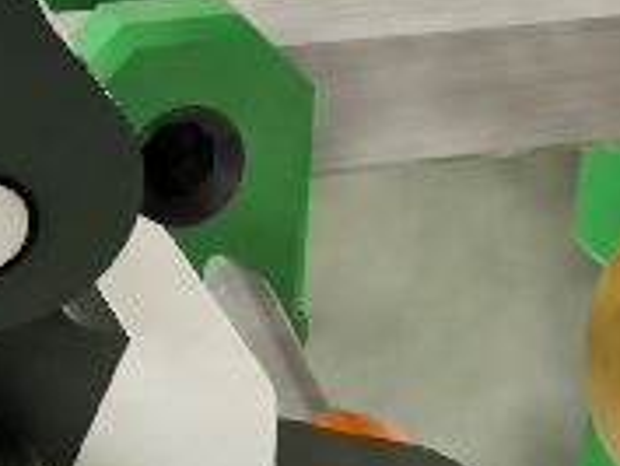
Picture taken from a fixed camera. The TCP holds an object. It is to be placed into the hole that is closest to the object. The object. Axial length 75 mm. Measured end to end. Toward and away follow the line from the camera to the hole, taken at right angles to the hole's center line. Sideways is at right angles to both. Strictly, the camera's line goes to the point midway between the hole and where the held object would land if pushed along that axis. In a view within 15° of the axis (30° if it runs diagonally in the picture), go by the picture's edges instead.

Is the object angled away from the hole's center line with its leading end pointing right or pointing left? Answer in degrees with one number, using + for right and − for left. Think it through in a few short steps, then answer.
Leading end at (220, 270)
20 mm back along its center line: (282, 396)
If it were straight, that would be at (322, 378)
The difference has a component of 41.7 px left
At about 13.39 px/mm, that's 41.7 / 13.39 = 3.1 mm
Its back end leans asin(3.1 / 20) = 9° that way, so its leading end points right
Answer: 9
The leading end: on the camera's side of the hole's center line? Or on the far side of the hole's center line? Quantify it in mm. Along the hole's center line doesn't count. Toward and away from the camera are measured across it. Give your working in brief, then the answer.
Leading end at (220, 270), hole at (184, 167)
Gap along the axis ≈ 5.6 mm
Pushed straight in, it lands at (194, 242)
Its miss has a component of 60.6 px away from the camera
Scale that way ≈ 10.49 px/mm
Offset = 60.6 / 10.49 = 5.8 mm
Answer: Far side, 5.8 mm
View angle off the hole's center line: 32°
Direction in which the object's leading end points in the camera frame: [-0.26, -0.57, 0.78]
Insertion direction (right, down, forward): [-0.41, -0.50, 0.76]
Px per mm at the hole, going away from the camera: 10.7
